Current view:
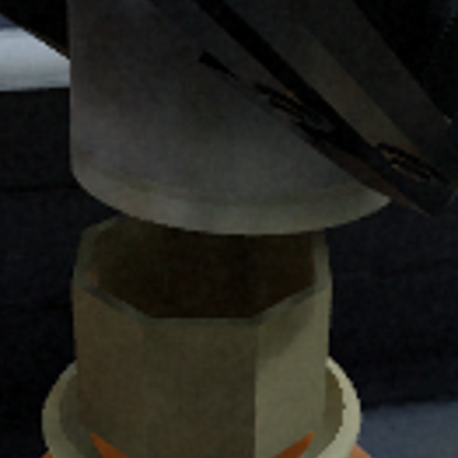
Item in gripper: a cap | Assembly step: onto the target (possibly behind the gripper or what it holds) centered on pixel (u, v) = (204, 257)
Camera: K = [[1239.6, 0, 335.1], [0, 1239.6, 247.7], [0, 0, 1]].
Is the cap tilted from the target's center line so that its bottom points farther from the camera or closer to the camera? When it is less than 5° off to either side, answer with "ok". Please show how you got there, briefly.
Bottom at (239,164)
10 mm back along its center line: (243,67)
If it were straight, that would be at (240,69)
The difference has a component of 2.2 px farther from the camera
At about 3.98 px/mm, that's 2.2 / 3.98 = 0.6 mm
Its back end leans asin(0.6 / 10) = 3° that way, so its bottom points closer to the camera
Final answer: ok
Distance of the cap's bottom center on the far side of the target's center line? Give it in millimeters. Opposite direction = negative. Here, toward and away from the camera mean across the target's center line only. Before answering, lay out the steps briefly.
Bottom at (239,164), target at (204,257)
Gap along the axis ≈ 8.4 mm
Pushed straight on, it lands at (237,238)
Its miss has a component of 18.9 px farther from the camera
Scale that way ≈ 4.99 px/mm
Offset = 18.9 / 4.99 = 3.8 mm
Final answer: 3.8
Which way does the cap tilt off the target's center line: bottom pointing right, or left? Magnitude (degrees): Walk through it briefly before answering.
Bottom at (239,164)
10 mm back along its center line: (243,67)
If it were straight, that would be at (240,69)
The difference has a component of 2.5 px right
At about 10.59 px/mm, that's 2.5 / 10.59 = 0.2 mm
Its back end leans asin(0.2 / 10) = 1° that way, so its bottom points left
Final answer: 1° left
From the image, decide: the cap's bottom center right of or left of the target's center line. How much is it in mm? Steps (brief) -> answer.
Bottom at (239,164), target at (204,257)
Gap along the axis ≈ 8.4 mm
Pushed straight on, it lands at (237,238)
Its miss has a component of 33.6 px right
Scale that way ≈ 10.0 px/mm
Offset = 33.6 / 10.0 = 3.4 mm
Final answer: 3.4 mm right
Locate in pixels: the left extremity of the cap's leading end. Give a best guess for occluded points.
(72,158)
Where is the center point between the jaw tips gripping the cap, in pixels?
(304,69)
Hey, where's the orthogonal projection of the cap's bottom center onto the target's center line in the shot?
(204,181)
